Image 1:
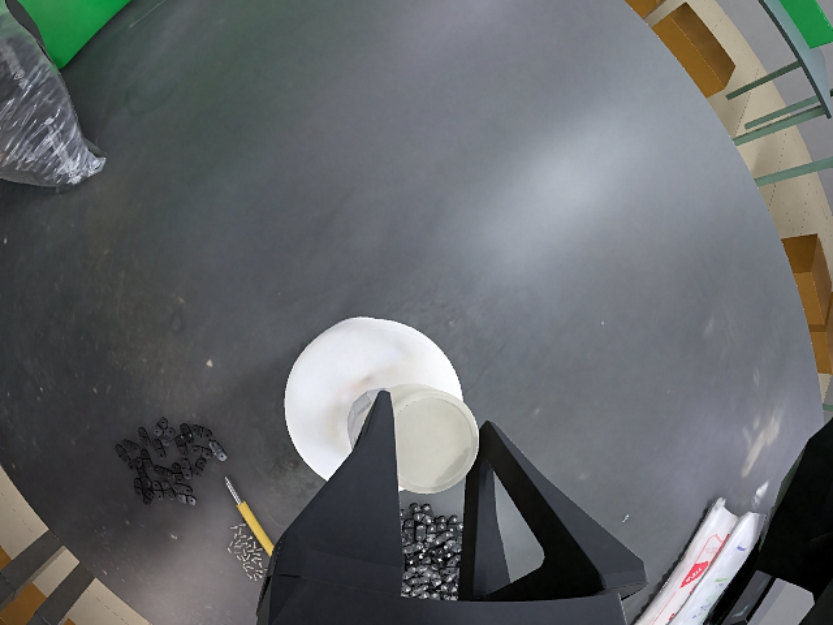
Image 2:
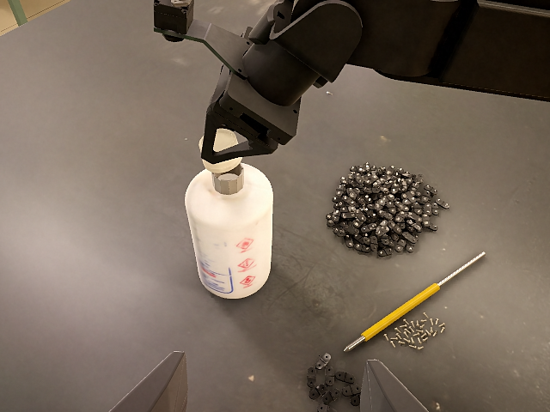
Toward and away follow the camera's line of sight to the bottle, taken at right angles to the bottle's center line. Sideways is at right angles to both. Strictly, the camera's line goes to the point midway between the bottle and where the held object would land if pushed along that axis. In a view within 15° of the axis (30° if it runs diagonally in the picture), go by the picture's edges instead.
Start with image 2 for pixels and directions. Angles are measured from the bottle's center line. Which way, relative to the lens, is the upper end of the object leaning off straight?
Away from the lens
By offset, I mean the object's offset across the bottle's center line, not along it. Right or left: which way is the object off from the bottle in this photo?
It's off to the left.
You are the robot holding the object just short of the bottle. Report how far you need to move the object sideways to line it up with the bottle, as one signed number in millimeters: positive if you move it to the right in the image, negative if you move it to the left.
+3.6 mm
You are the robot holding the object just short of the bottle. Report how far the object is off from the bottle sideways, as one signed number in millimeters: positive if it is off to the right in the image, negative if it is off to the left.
-3.6 mm
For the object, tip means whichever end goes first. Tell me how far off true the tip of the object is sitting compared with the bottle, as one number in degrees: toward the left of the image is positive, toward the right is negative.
-9.4°
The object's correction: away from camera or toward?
Toward the camera.
